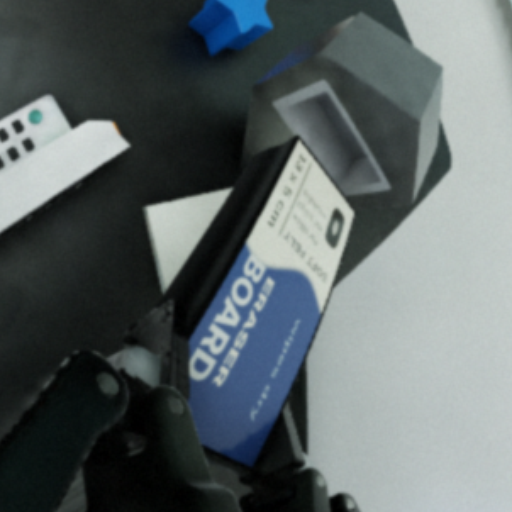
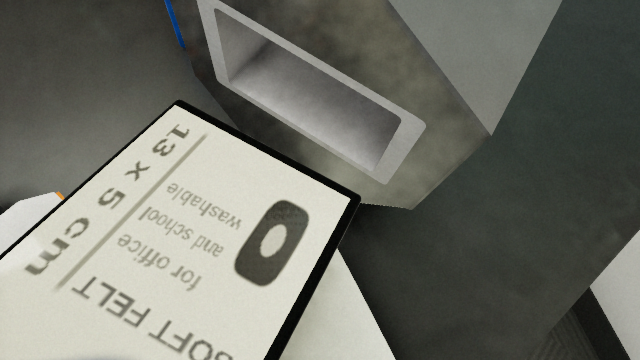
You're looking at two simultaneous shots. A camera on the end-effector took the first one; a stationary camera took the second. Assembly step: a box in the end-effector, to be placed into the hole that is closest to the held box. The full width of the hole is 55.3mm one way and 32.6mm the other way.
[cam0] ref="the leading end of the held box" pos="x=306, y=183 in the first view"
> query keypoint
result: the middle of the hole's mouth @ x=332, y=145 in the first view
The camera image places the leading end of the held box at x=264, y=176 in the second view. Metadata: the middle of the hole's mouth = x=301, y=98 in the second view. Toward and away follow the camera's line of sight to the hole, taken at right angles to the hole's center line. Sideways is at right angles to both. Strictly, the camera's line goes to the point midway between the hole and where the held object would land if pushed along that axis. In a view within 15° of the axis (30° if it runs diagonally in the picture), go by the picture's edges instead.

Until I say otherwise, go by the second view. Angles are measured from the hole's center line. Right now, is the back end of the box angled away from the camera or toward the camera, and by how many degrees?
Toward the camera, 14 degrees
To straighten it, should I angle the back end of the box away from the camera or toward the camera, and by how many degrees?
Away from the camera, 14 degrees
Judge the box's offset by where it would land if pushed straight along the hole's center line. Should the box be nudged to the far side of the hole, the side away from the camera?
No
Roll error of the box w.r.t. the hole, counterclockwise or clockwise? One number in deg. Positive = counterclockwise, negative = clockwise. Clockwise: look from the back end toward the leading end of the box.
0
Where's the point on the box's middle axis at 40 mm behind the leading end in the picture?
x=165, y=307
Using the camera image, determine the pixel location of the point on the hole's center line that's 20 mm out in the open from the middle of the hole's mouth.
x=259, y=150
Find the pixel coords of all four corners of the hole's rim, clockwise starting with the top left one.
x=213, y=6, x=403, y=119, x=372, y=172, x=228, y=83
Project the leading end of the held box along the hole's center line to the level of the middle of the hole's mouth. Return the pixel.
x=312, y=115
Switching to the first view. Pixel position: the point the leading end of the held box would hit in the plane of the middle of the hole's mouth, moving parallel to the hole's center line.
x=328, y=153
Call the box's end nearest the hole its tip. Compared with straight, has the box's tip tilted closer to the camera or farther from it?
Farther from the camera.
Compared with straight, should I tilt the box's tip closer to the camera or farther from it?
Closer to the camera.
